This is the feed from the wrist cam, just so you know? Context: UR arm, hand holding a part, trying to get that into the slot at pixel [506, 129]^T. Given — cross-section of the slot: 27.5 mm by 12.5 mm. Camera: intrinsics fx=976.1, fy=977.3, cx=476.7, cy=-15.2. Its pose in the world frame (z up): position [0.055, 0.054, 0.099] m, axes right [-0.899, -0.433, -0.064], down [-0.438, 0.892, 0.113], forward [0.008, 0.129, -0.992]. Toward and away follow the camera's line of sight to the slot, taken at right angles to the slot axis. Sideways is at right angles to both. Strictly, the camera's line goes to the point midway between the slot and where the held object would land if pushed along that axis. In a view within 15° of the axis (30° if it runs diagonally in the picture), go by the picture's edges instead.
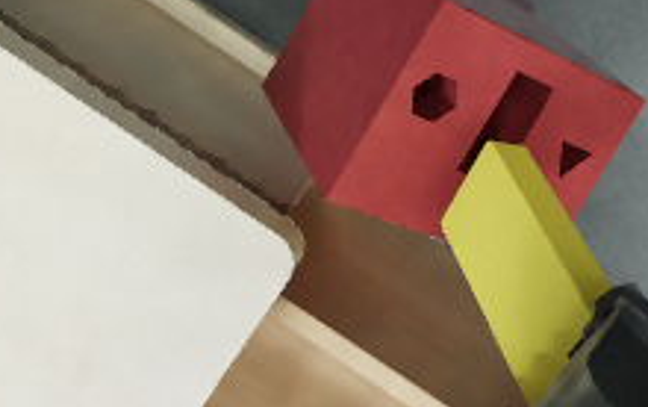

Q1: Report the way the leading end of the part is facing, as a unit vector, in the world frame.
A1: [0.58, -0.22, -0.79]
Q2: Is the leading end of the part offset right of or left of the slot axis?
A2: Left
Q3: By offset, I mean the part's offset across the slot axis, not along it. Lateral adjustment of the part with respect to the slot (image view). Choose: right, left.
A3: Right
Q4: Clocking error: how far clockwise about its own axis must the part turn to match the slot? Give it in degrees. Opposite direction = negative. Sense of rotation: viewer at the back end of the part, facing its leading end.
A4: 11
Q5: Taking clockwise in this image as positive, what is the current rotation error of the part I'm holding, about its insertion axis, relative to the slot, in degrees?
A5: -11°
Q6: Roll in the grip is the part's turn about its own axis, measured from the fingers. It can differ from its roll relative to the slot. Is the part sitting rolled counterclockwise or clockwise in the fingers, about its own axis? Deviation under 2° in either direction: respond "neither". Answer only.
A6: Counterclockwise
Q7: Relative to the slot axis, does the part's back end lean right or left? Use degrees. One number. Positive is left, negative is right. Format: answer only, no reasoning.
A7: 9
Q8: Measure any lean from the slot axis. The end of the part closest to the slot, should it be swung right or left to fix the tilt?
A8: It should be swung left.
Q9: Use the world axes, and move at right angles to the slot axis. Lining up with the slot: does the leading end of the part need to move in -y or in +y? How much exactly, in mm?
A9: -y, 11 mm
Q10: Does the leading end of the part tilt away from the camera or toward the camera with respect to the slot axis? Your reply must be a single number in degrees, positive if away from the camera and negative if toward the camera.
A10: -9
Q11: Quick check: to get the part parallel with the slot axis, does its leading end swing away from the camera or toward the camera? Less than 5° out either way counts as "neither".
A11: Away
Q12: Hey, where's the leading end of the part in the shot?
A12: [480, 182]
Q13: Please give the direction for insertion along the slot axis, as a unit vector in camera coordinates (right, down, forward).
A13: [-0.42, -0.33, 0.85]
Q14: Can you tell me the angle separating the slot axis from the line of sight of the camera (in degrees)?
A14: 39°
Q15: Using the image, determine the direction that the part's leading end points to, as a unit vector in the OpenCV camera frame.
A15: [-0.38, -0.53, 0.76]
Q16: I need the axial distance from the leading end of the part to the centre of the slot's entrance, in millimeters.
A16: 9 mm
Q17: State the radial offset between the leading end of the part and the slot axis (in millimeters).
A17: 13 mm
